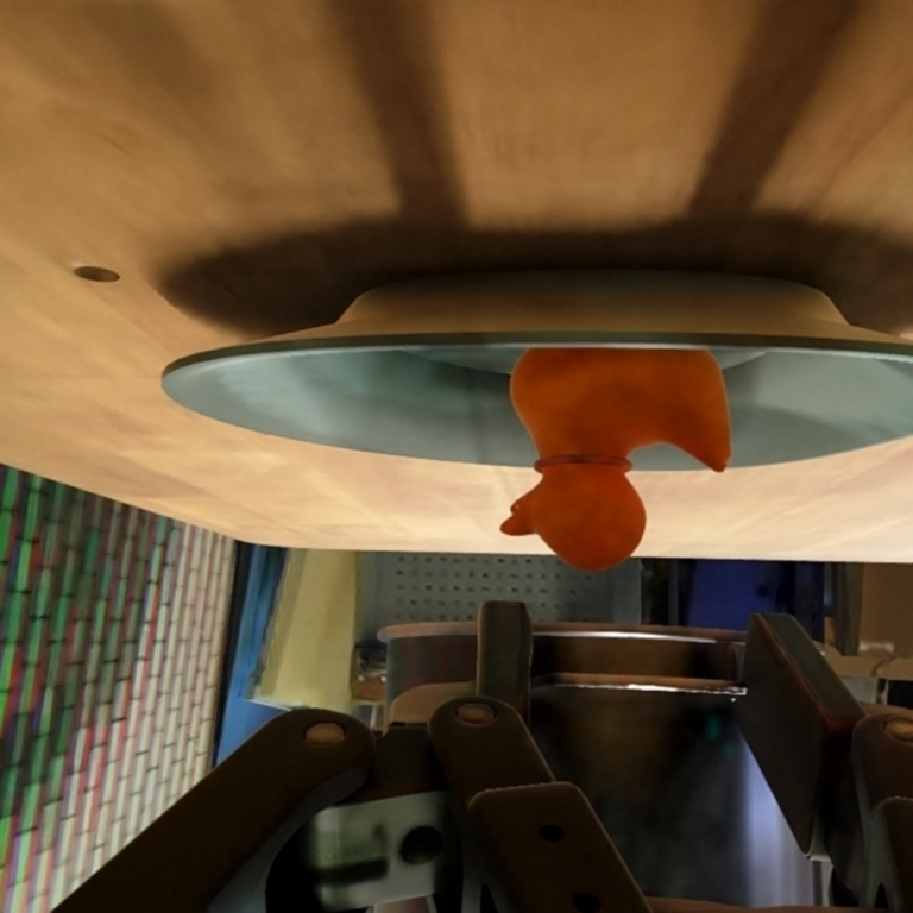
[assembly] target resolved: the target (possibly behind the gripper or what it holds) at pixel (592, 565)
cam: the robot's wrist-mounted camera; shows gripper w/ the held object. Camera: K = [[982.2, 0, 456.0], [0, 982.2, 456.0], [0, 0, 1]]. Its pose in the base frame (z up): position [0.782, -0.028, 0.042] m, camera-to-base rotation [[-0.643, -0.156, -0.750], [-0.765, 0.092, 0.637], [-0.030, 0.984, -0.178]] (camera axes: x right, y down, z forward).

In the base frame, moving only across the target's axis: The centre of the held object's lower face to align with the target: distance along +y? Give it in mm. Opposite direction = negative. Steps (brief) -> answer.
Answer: Move right ≈ -0.7 mm, along [-0.53, -0.85, 0.00]
Move farther from the camera ≈ -4.8 mm, along [-0.85, 0.53, 0.00]
y: -0.7 × -0.85 + -4.8 × 0.53 = -1.9 mm
Answer: -1.9

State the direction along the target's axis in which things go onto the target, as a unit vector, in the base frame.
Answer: [0.00, 0.00, -1.00]

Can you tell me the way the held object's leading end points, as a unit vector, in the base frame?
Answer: [-0.06, 0.04, -1.00]

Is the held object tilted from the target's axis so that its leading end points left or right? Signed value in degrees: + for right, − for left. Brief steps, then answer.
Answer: Leading end at [594, 639]
30 mm back along its center line: [593, 782]
If it were straight, that would be at [593, 781]
The difference has a component of 0.1 px left
At about 4.72 px/mm, that's 0.1 / 4.72 = 0.0 mm
Its back end leans asin(0.0 / 30) = 0° that way
Answer: 0

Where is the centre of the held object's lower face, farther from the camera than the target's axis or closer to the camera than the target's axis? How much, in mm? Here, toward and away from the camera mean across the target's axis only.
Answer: Can't tell exactly from this view: probably between 2.0 mm closer and 14.0 mm farther. A closer look or another angle would help.

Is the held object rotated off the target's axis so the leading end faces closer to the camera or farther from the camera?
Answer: Farther

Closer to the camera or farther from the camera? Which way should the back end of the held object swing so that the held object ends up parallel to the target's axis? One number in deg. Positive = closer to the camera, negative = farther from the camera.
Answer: -4

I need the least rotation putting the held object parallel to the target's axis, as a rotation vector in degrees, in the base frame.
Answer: [-2, -3, 0]
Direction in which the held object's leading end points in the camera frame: [0.04, -0.97, 0.24]
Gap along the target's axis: 15.9 mm
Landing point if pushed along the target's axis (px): [595, 567]
